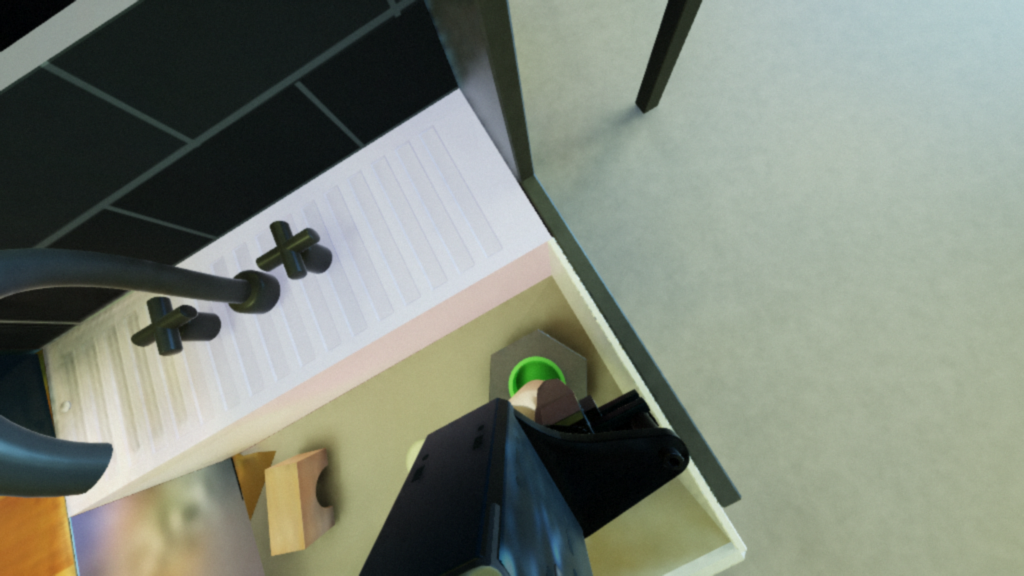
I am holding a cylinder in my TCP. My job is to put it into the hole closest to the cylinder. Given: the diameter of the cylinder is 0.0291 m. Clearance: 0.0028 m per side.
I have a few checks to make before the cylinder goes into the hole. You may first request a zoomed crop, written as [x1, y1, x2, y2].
[490, 330, 620, 460]
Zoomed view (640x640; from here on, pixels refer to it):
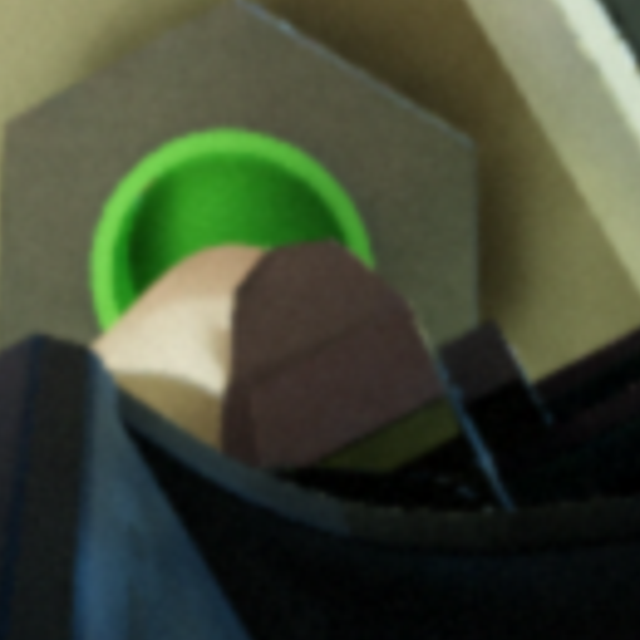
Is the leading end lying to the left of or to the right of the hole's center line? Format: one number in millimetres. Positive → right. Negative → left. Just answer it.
1.2
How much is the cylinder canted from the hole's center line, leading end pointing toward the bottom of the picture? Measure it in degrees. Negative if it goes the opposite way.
1
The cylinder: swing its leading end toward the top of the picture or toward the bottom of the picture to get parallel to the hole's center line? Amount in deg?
1° up
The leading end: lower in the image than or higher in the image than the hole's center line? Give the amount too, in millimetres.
10.0 mm lower
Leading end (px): (238, 352)
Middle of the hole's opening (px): (230, 274)
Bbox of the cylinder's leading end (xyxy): [137, 245, 342, 462]
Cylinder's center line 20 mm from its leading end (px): (224, 381)
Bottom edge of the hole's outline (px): (232, 402)
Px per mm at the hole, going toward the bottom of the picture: 7.2
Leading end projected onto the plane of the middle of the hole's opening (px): (239, 347)
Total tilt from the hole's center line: 2°
